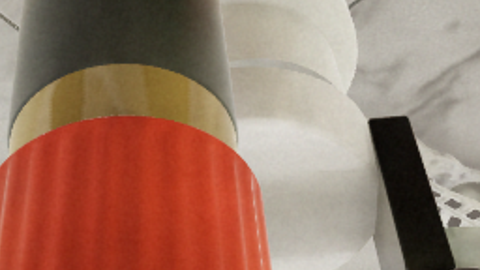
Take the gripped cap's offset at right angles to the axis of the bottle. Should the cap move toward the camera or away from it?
away

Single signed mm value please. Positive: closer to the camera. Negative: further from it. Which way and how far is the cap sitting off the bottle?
2

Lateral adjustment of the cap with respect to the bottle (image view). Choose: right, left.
Right

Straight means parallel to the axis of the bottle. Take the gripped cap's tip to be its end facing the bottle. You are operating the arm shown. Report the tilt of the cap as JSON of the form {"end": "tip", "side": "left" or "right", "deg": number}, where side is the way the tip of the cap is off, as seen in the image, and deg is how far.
{"end": "tip", "side": "right", "deg": 4}

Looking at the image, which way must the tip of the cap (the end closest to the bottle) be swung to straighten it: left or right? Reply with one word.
left
